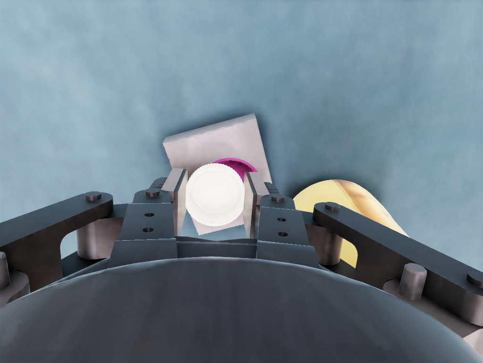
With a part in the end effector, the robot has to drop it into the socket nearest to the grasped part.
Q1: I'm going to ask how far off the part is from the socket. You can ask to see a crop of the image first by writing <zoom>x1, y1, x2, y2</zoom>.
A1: <zoom>140, 140, 290, 290</zoom>
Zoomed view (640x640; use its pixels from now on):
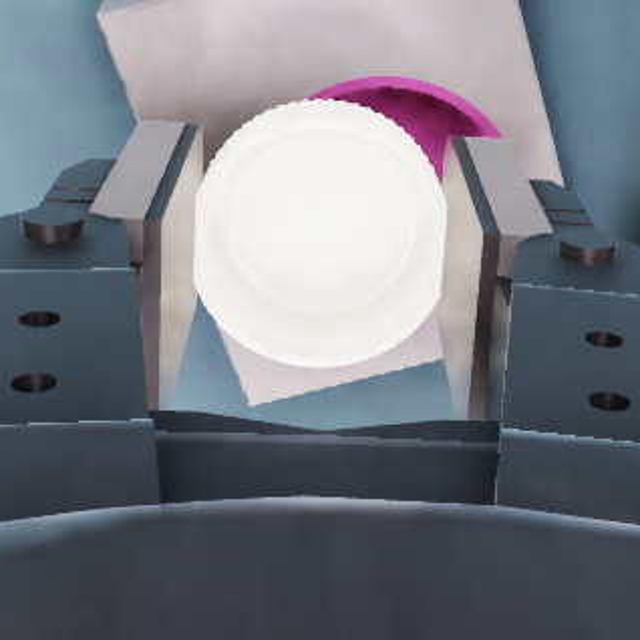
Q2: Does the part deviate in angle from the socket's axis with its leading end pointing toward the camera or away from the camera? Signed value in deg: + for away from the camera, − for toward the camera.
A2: +9
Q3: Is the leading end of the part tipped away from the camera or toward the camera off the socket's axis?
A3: away
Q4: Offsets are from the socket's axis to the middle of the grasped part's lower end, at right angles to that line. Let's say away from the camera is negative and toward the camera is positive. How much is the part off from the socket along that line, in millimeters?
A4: +1.7 mm
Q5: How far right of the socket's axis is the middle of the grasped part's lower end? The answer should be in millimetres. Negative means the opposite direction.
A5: -7.7
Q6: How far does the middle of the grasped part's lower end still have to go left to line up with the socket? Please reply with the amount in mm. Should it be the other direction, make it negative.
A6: -7.7
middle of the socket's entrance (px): (385, 201)
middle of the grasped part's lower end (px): (321, 215)
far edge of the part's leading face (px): (320, 328)
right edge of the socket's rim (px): (507, 203)
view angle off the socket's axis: 27°
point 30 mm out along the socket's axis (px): (388, 329)
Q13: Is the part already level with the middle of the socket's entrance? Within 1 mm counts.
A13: no
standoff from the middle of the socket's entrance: 7.2 mm
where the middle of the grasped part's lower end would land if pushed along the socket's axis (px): (323, 188)
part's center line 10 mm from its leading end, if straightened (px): (319, 255)
